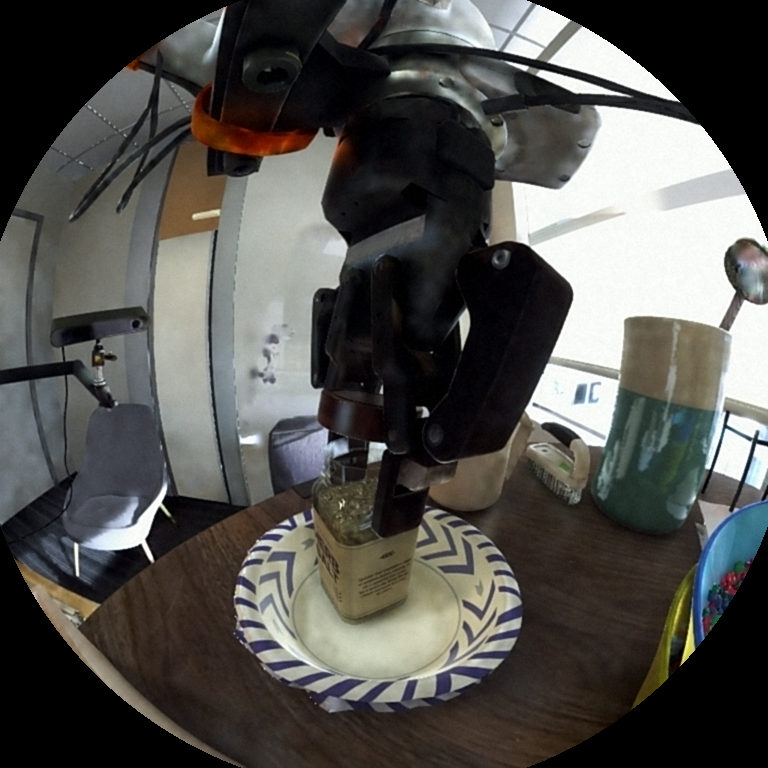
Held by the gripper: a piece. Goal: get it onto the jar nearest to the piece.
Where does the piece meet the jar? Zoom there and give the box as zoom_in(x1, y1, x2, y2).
zoom_in(310, 390, 450, 530)
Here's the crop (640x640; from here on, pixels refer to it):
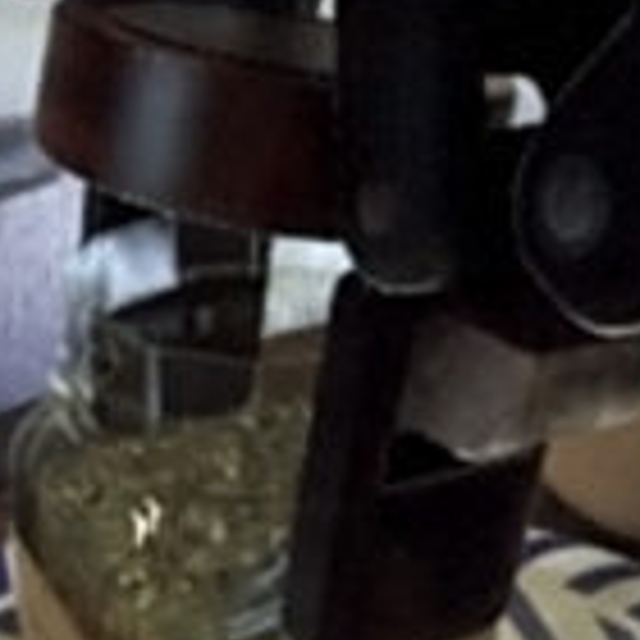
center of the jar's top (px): [255, 275]
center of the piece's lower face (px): [262, 167]
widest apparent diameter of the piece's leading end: 468 px
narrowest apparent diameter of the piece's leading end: 117 px
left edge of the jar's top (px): [64, 269]
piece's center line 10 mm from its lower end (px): [281, 62]
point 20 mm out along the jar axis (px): [259, 77]
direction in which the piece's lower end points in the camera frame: [-0.18, 0.98, 0.09]
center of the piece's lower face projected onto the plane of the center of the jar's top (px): [260, 283]
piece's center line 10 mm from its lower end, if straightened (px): [264, 63]
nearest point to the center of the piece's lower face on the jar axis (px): [257, 160]

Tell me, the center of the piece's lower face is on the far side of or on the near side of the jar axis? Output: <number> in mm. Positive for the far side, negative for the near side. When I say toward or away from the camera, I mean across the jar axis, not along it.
-1.8

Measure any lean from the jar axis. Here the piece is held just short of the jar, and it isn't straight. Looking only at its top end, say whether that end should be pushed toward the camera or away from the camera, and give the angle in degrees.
Toward the camera, 5.4°

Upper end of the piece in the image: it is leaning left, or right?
right

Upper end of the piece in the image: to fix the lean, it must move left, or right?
left
